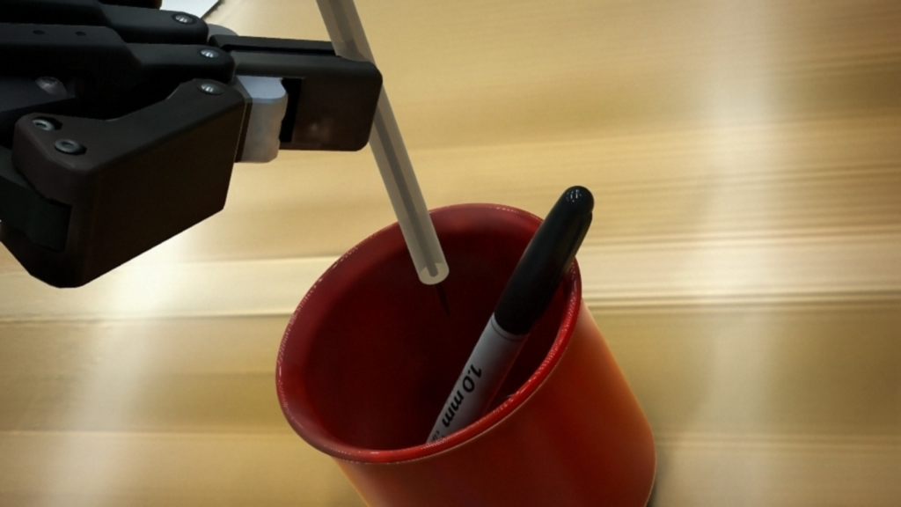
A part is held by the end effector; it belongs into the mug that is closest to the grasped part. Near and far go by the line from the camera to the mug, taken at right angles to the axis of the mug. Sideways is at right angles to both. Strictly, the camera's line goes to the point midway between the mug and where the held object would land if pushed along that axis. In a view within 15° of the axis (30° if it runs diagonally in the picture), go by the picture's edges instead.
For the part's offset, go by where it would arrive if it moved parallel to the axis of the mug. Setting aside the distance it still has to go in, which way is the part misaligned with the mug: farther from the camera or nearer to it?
Nearer

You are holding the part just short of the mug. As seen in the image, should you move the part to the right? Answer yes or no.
No

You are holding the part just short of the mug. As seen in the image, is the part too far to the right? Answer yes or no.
Yes

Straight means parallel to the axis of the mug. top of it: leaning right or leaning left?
right

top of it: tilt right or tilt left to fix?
left
